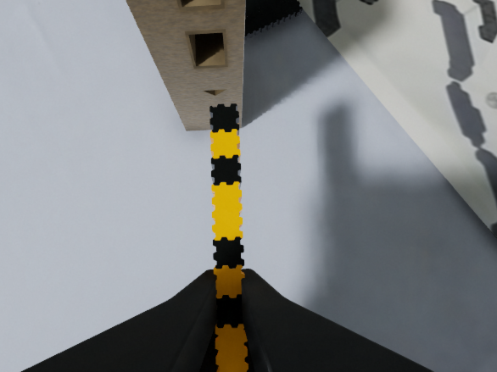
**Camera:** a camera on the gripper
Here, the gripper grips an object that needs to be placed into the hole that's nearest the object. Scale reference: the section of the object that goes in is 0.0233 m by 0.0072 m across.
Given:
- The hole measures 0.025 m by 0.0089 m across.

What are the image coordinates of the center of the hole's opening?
(208, 50)
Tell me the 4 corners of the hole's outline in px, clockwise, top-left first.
(188, 34), (222, 32), (225, 64), (195, 66)
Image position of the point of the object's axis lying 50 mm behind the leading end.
(229, 313)
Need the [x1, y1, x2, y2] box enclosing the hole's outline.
[188, 32, 225, 66]
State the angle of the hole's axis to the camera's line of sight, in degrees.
69.2 deg
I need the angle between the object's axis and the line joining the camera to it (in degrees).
75.9 deg
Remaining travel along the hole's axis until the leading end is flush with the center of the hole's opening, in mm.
19.9 mm
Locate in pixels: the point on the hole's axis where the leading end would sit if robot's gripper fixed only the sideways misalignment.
(211, 119)
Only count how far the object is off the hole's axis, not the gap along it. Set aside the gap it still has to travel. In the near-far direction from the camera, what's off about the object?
It's too near the camera.
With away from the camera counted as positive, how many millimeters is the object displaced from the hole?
-4.7 mm
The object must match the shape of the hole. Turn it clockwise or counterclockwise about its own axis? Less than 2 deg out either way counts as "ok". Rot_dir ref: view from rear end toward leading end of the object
ok
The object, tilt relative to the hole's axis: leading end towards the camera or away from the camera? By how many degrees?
Away, 0.3 deg
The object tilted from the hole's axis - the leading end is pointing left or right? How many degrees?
Right, 1.1 deg
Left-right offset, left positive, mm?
-3.5 mm
